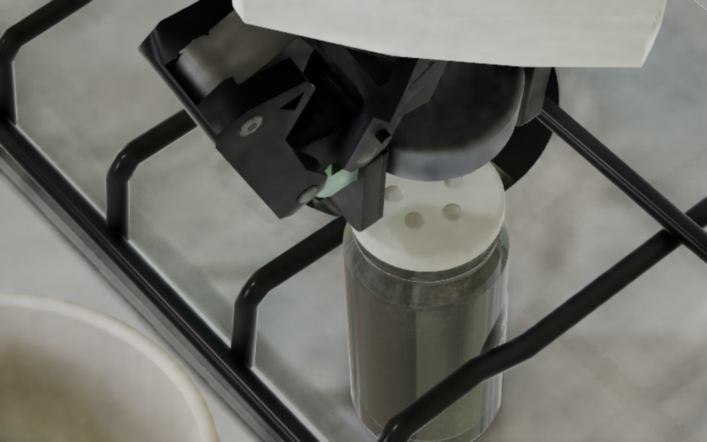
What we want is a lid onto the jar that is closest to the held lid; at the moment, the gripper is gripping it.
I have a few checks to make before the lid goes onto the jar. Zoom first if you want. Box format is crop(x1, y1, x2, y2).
crop(210, 0, 560, 350)
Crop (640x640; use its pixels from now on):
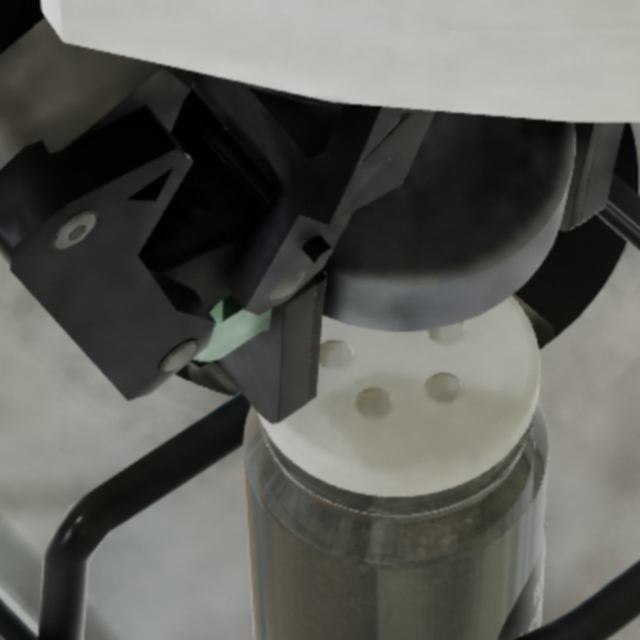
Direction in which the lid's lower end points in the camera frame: [-0.04, 0.45, 0.89]

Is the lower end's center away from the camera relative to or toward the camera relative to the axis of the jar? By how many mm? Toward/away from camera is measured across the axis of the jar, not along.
0.3 mm away
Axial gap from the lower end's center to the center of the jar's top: 36.5 mm
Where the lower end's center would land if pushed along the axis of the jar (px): [397, 354]

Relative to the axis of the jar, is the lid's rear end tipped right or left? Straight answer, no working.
Right

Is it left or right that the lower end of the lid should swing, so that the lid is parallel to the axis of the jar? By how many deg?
4 deg right

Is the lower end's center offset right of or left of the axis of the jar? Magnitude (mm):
0.2 mm right
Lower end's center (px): [395, 184]
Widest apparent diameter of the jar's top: 285 px
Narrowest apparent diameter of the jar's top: 227 px
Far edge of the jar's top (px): [394, 242]
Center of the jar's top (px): [395, 356]

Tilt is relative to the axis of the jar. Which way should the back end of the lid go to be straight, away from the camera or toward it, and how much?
Away from the camera, 9 degrees.

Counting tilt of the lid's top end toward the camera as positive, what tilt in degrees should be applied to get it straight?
-9°
